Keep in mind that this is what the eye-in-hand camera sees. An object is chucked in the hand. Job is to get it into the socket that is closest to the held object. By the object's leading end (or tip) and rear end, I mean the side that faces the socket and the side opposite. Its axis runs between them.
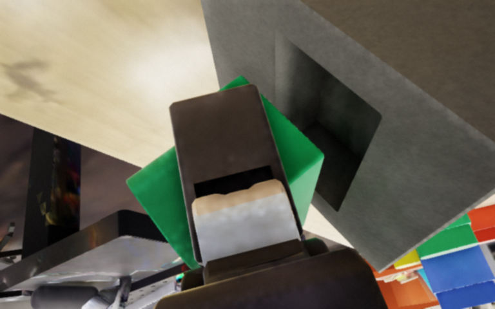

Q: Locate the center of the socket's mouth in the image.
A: (312, 138)
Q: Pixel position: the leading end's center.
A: (278, 164)
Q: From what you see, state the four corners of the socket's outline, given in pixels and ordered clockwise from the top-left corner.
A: (275, 28), (383, 115), (337, 212), (275, 150)
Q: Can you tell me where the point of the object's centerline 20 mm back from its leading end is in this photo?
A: (229, 202)
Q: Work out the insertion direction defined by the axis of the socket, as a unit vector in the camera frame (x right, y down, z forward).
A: [0.77, -0.59, 0.25]
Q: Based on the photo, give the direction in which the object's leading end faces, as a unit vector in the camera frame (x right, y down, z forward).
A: [0.77, -0.59, 0.23]
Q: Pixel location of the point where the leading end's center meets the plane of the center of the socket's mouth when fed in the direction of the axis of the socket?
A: (308, 139)
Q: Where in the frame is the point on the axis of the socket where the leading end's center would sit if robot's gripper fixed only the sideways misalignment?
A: (281, 163)
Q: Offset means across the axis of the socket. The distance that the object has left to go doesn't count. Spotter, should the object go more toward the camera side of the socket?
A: Yes
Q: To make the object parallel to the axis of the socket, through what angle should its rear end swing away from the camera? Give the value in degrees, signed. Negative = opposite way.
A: -0.7
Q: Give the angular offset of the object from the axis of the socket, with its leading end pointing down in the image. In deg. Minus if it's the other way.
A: -0.1
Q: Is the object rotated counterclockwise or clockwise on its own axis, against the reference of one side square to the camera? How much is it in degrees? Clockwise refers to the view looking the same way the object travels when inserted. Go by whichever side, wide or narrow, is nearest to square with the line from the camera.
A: 18.1° counterclockwise
